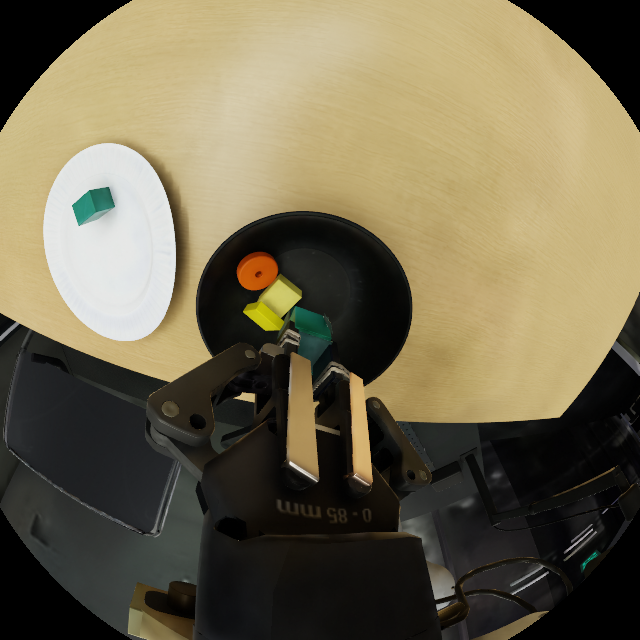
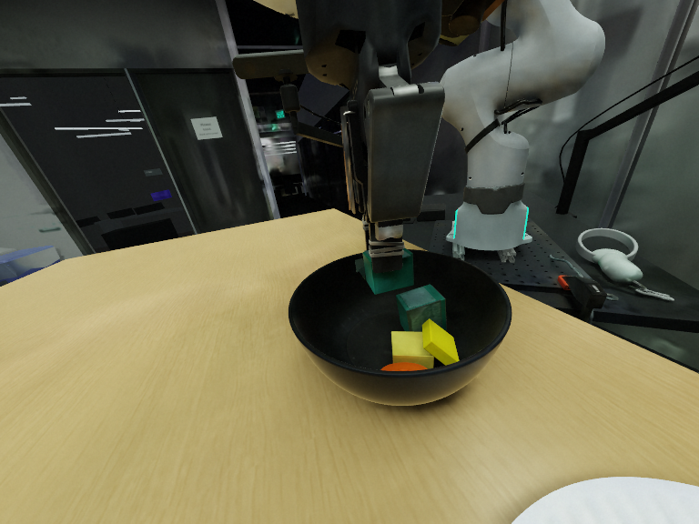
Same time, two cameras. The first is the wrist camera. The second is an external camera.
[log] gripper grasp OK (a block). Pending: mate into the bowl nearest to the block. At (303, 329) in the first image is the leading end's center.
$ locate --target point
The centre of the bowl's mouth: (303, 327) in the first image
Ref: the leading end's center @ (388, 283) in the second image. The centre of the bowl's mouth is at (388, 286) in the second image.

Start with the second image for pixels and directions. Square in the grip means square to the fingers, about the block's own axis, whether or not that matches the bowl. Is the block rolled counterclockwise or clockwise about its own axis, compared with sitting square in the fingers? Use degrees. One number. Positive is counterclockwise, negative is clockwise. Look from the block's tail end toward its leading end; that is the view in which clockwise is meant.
7
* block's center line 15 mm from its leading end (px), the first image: (304, 340)
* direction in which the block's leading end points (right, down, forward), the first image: [-0.08, -0.50, 0.86]
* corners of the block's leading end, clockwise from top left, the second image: (365, 281), (401, 272), (414, 285), (373, 295)
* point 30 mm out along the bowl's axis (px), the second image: (387, 254)
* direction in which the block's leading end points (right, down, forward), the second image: [0.15, 0.91, 0.38]
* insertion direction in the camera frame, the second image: [0.12, 0.90, 0.41]
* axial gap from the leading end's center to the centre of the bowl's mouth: 3.0 mm
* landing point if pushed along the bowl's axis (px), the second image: (388, 286)
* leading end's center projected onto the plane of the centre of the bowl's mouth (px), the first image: (303, 327)
